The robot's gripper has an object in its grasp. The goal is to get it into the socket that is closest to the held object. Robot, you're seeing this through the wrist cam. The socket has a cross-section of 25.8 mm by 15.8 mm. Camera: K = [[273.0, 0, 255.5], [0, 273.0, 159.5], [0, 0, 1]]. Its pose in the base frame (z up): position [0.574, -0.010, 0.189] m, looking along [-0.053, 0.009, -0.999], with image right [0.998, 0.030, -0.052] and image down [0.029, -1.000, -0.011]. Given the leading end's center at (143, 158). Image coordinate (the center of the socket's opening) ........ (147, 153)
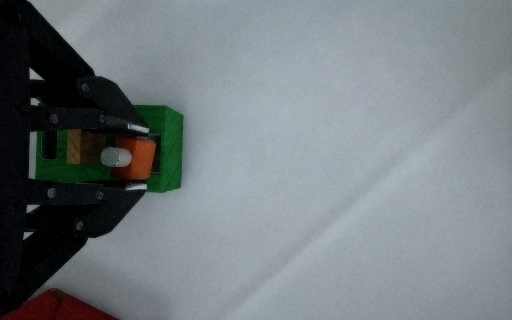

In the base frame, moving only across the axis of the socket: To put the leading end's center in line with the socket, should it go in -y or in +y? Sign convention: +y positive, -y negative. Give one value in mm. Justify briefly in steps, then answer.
Move down in the image ≈ -3.5 mm, along [-0.03, -1.00, 0.00]
Move away from the camera ≈ -0.2 mm, along [-1.00, 0.03, 0.00]
y: -3.5 × -1.0 + -0.2 × 0.03 = 3.5 mm
=> 3.5
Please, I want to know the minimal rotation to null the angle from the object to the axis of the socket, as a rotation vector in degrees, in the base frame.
[0, 0, 0]
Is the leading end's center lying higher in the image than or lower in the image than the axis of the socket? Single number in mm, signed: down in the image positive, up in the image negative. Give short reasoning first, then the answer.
Leading end at (143, 158), socket at (147, 153)
Gap along the axis ≈ 4.1 mm
Pushed straight in, it lands at (146, 158)
Its miss has a component of 5.4 px down in the image
Scale that way ≈ 1.54 px/mm
Offset = 5.4 / 1.54 = 3.5 mm
=> 3.5
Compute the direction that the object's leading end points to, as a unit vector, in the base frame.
[0.01, 0.00, -1.00]
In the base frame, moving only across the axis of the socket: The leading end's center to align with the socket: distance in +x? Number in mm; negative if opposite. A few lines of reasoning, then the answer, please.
Move down in the image ≈ -3.5 mm, along [-0.03, -1.00, 0.00]
Move away from the camera ≈ -0.2 mm, along [-1.00, 0.03, 0.00]
x: -3.5 × -0.03 + -0.2 × -1.0 = 0.3 mm
=> 0.3
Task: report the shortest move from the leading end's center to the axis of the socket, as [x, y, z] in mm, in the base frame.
[0.3, 3.5, 0.0]
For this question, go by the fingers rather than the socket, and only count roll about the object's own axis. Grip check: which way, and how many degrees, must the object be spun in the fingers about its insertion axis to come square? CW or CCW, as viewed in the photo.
CCW 10°
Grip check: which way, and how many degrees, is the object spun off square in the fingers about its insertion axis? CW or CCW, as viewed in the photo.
CW 10°
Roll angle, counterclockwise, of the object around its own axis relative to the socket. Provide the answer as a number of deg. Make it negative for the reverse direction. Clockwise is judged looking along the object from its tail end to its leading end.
-10
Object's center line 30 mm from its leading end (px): (116, 157)
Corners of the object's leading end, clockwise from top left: (137, 138), (157, 142), (149, 178), (130, 174)
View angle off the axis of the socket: 25°
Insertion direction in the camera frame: [0.05, 0.01, 1.00]
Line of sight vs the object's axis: 26°
